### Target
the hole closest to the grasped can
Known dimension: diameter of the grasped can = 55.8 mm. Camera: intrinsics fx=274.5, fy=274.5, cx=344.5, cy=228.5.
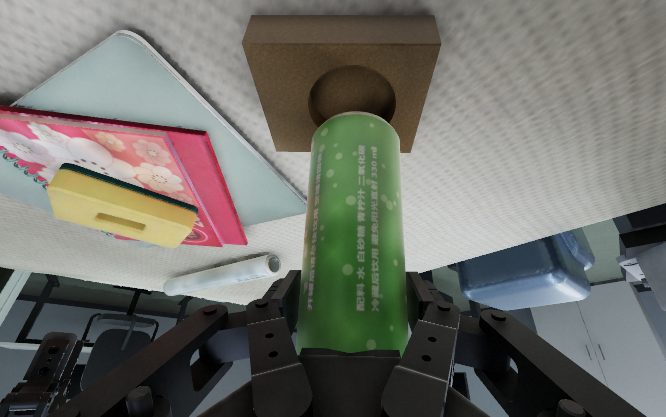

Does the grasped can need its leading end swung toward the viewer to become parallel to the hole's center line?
no
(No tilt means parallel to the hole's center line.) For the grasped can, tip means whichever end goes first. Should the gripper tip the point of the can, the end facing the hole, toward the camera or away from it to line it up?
Away from it
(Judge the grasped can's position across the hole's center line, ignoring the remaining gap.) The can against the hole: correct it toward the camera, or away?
toward the camera
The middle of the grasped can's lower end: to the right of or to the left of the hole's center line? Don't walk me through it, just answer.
right
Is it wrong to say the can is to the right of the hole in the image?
No
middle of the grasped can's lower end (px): [355, 137]
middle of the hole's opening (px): [351, 108]
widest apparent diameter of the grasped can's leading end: 77 px
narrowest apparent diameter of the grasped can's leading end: 49 px
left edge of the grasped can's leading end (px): [317, 137]
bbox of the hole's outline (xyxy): [308, 64, 395, 141]
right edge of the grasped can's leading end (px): [393, 137]
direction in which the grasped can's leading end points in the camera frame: [0.03, -0.95, 0.33]
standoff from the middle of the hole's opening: 18.4 mm
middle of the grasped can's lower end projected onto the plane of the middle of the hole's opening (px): [355, 118]
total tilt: 9°
